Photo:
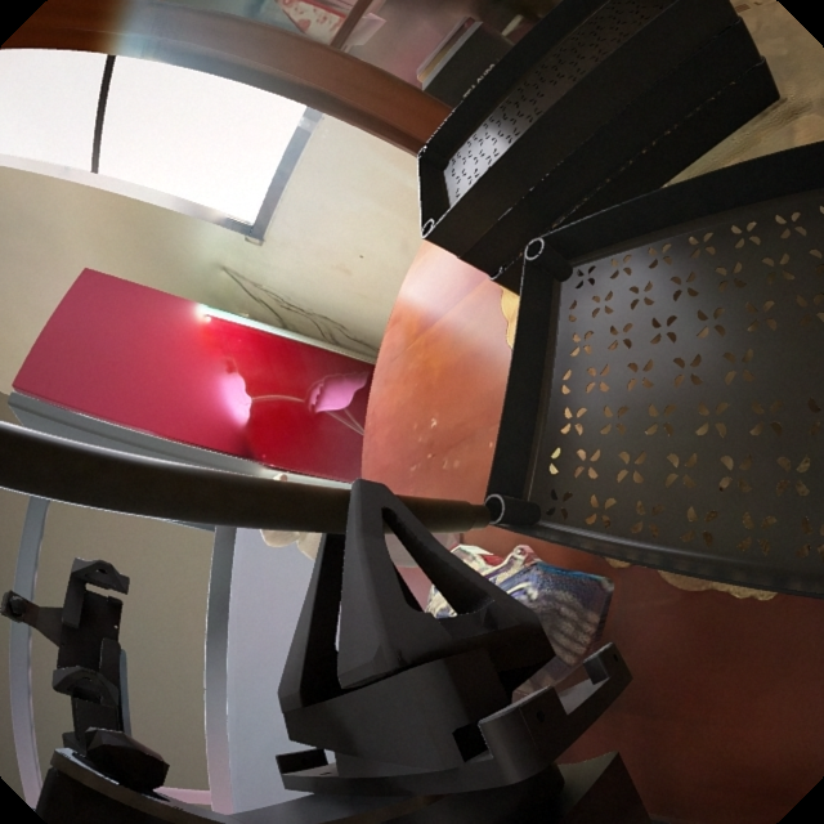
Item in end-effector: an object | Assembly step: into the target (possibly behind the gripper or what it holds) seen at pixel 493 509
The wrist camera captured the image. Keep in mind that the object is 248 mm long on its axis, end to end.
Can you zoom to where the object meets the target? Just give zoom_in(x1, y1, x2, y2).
zoom_in(400, 450, 530, 580)
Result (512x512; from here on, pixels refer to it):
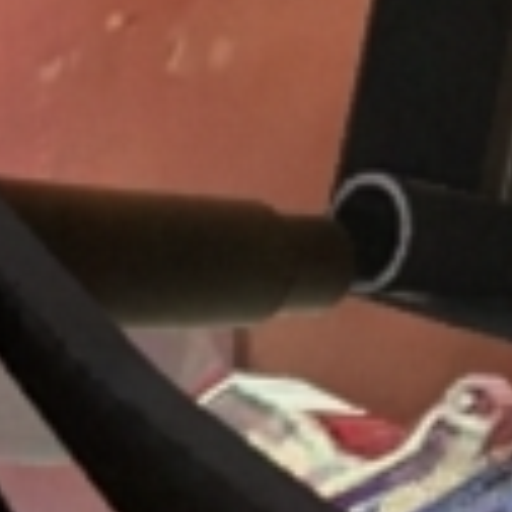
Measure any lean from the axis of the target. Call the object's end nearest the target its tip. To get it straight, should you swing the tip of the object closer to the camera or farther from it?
closer
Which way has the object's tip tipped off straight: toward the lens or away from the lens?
Away from the lens, by 14°.
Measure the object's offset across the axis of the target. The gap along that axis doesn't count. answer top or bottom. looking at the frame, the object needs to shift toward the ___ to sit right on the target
top
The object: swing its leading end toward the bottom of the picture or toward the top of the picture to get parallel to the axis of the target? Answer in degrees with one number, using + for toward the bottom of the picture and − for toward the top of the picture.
4
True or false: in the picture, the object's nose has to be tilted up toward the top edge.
False
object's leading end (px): (317, 263)
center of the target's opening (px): (365, 233)
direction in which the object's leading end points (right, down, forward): [0.69, 0.22, 0.69]
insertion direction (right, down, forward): [0.83, 0.27, 0.49]
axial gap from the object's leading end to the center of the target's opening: 9.6 mm
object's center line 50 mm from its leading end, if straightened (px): (7, 216)
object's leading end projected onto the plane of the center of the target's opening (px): (365, 269)
